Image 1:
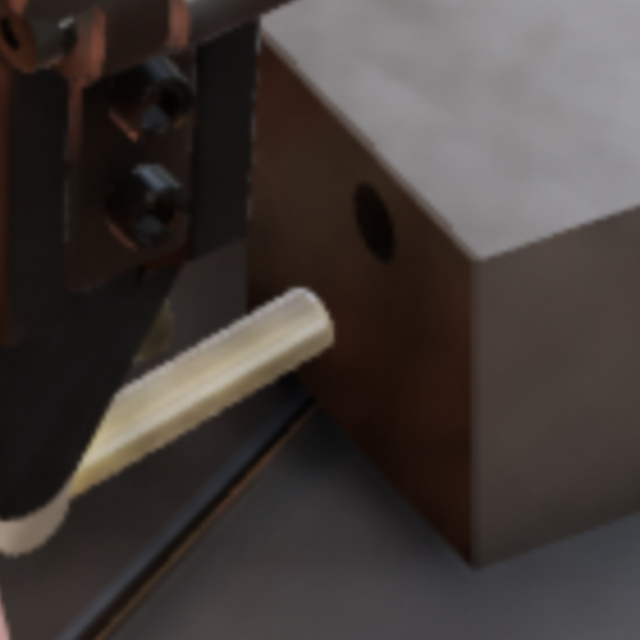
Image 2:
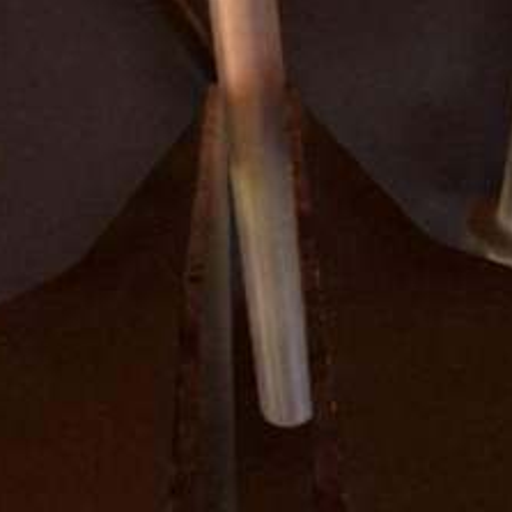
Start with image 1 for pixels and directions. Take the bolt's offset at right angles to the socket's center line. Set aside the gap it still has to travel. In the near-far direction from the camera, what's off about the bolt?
It's too near the camera.
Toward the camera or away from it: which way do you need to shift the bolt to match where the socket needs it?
Away
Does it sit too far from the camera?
No.
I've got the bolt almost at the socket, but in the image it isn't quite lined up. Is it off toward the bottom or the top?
bottom
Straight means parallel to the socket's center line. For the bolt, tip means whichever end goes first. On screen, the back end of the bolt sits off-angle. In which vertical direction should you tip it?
Up
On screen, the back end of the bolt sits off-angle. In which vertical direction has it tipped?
Down
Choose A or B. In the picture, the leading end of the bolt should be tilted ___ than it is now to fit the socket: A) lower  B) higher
A
